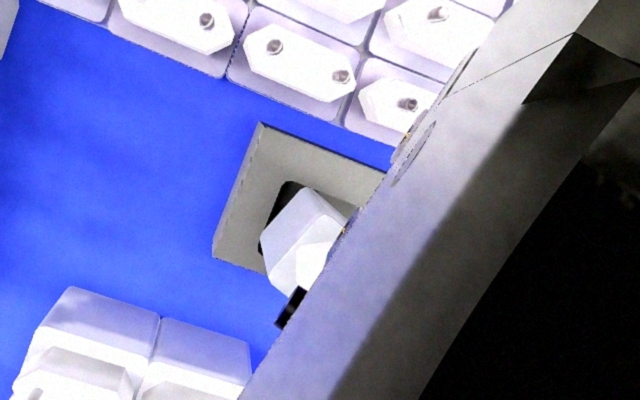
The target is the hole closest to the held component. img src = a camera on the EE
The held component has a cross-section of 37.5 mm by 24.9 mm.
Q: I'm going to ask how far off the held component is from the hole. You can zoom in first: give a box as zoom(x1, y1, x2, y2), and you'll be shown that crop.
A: zoom(190, 100, 430, 340)
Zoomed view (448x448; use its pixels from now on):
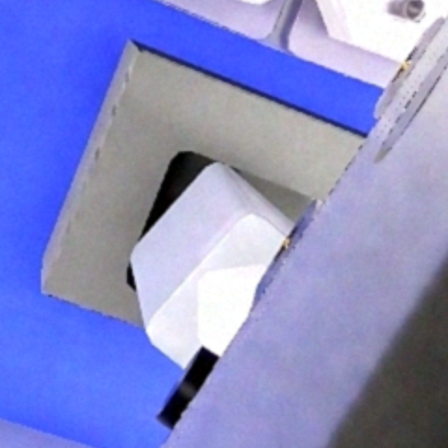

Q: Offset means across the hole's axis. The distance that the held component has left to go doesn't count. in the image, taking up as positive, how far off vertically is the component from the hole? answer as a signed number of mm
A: -1 mm

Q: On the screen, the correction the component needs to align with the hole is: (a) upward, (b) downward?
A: (a) upward

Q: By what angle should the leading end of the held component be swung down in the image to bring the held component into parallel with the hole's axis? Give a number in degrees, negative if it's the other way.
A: +1

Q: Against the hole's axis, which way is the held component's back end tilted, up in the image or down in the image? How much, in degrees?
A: Down, 1°

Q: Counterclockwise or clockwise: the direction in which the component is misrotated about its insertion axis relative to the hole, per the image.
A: clockwise

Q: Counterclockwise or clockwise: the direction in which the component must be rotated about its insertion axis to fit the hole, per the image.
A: counterclockwise
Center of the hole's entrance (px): (249,253)
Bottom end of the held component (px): (246,271)
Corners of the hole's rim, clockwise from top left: (176,145), (375,221), (318,356), (120,286)
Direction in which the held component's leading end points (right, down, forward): [-0.15, -0.20, 0.97]
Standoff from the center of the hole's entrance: 9 mm
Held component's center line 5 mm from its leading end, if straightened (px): (250,278)
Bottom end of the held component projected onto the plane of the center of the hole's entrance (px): (238,259)
